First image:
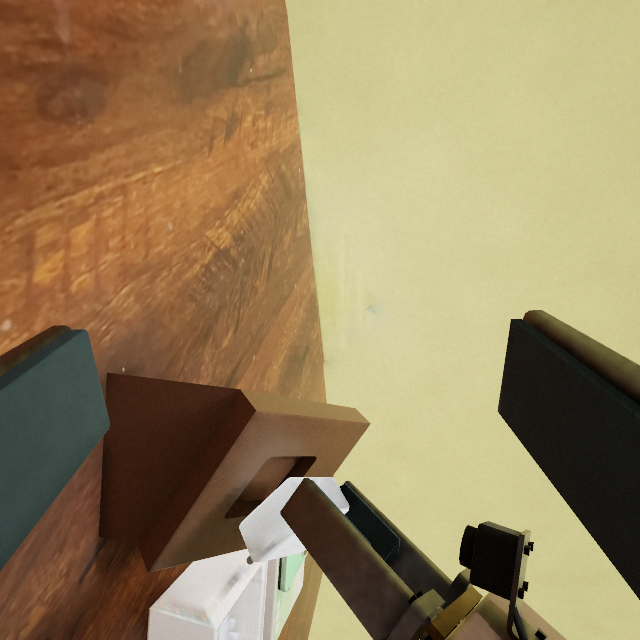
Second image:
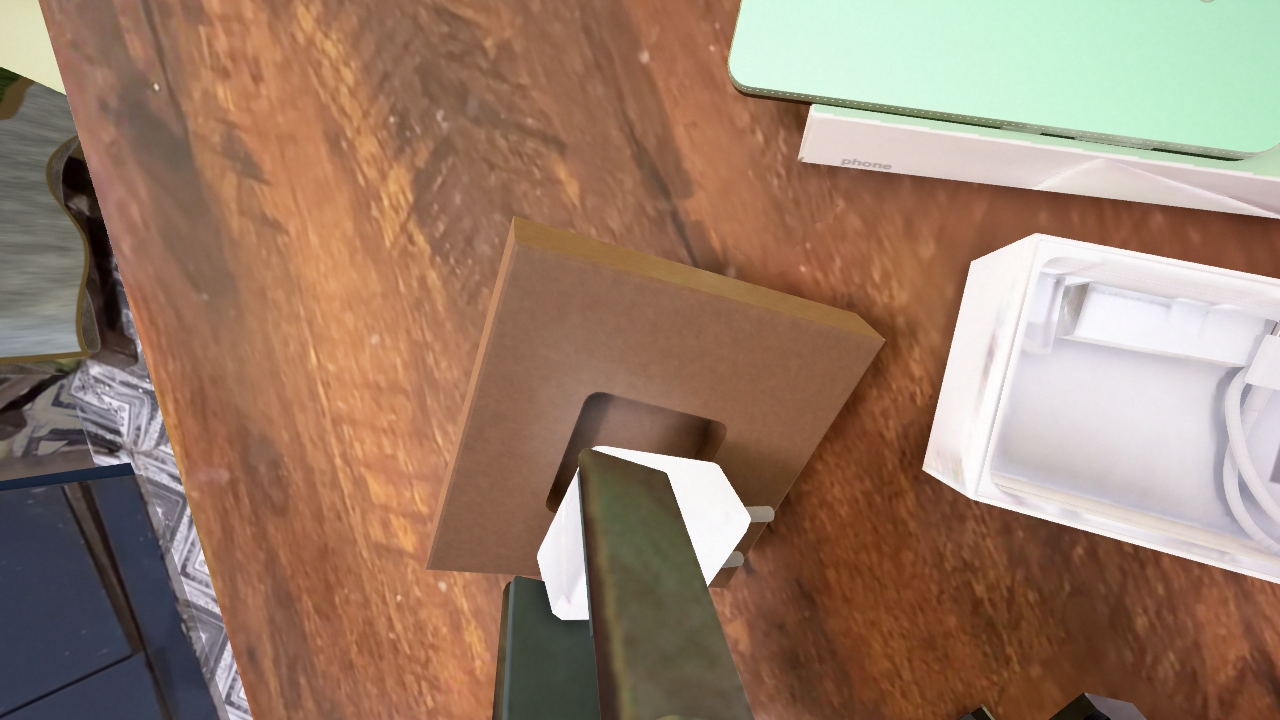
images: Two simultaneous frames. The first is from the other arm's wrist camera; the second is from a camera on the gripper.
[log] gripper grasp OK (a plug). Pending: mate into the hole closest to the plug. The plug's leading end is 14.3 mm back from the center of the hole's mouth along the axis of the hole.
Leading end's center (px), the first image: (287, 499)
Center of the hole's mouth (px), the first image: (273, 486)
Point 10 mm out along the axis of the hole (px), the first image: (282, 499)
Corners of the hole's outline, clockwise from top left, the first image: (265, 456), (318, 456), (279, 510), (222, 519)
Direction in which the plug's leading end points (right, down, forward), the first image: [-0.50, -0.62, 0.60]
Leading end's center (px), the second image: (627, 507)
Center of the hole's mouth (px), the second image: (636, 468)
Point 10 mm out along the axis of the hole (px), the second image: (642, 492)
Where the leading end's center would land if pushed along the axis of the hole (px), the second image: (619, 472)
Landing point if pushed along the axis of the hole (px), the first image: (274, 480)
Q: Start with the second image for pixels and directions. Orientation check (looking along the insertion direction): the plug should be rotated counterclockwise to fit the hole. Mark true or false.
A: True
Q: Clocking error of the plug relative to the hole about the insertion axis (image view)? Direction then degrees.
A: CW 3 deg
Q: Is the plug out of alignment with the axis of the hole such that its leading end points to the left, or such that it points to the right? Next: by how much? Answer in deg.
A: Left, 7°
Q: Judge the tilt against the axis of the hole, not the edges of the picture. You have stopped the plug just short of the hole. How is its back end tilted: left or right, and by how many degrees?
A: Right, 7°
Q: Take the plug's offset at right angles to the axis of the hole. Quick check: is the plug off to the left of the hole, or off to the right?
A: It's off to the left.
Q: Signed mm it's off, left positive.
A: 5.3 mm
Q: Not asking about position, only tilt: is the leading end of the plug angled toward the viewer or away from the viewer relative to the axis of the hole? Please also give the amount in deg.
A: Toward, 5°
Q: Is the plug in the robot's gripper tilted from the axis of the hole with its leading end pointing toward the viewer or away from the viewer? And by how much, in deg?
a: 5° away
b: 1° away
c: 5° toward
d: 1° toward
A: c
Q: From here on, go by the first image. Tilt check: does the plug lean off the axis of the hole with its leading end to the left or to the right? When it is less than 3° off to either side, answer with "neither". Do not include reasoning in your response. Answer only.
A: Right
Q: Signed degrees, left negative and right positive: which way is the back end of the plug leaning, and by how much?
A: -7°
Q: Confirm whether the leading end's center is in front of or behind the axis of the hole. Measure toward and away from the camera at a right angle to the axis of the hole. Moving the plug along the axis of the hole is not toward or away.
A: In front
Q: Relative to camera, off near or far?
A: Near
